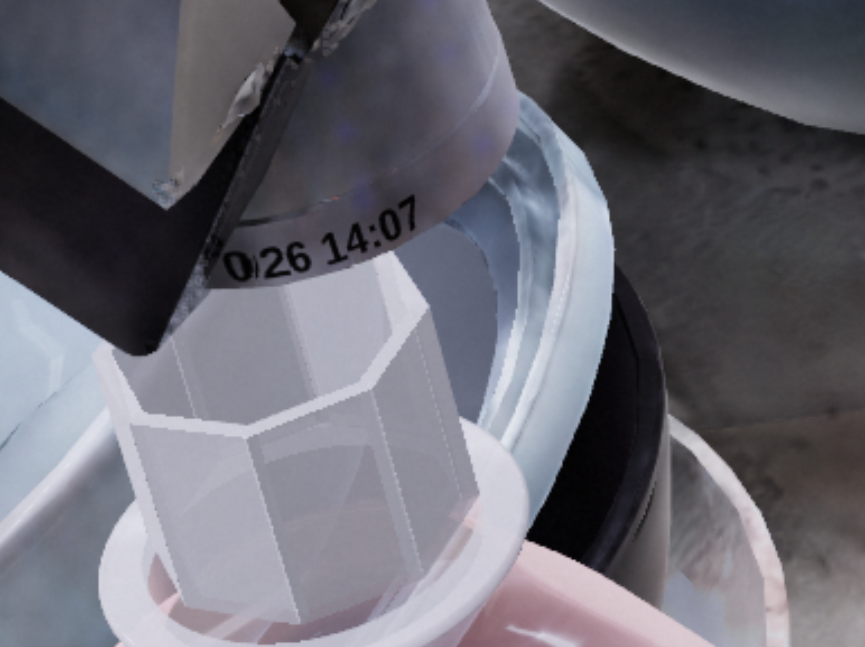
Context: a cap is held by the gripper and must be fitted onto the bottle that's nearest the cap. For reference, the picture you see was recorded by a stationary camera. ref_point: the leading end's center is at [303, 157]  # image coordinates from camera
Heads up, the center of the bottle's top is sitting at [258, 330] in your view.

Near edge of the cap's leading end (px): [338, 277]
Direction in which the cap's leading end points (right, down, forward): [0.25, 0.82, 0.52]
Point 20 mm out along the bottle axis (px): [195, 112]
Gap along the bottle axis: 22.1 mm
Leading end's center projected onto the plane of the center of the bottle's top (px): [371, 403]

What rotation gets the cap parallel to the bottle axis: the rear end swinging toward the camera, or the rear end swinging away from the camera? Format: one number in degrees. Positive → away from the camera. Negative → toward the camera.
-1

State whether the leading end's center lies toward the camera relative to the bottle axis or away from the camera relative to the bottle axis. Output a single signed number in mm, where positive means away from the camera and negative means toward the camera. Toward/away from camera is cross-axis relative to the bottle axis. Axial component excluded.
-12.7

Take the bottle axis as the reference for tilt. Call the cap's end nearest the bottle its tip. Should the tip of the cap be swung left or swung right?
It should be swung left.

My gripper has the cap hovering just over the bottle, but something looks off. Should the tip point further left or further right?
Further left.
